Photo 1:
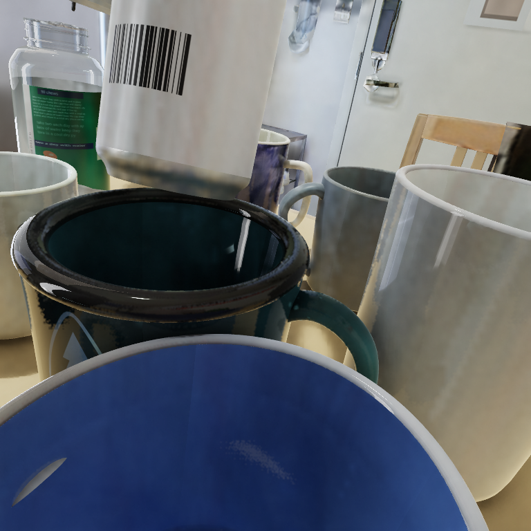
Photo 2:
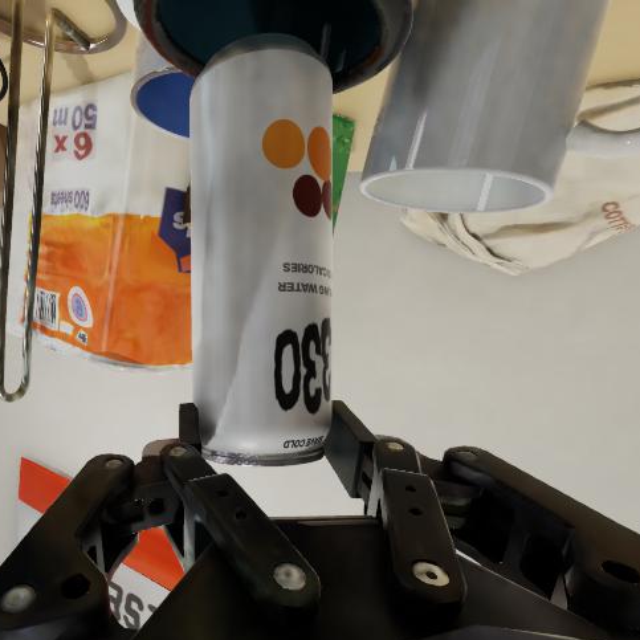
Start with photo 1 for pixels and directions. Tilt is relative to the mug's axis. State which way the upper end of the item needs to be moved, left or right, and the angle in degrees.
Left, 6.5 degrees
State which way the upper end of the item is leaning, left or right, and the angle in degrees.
Right, 6.5 degrees
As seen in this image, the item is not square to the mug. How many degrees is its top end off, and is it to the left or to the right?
6.5 degrees, to the right
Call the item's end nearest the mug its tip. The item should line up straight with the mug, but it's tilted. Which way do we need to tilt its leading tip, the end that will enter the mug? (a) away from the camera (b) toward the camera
a
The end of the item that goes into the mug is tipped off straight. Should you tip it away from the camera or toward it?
away
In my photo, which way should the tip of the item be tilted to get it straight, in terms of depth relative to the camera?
Away from the camera
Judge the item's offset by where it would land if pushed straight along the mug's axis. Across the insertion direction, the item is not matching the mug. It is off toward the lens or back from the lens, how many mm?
Back from the lens, 4 mm.
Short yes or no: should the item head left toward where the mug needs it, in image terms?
No
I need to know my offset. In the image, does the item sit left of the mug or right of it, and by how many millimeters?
Left of it, 1 mm
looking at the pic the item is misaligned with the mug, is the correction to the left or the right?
to the right
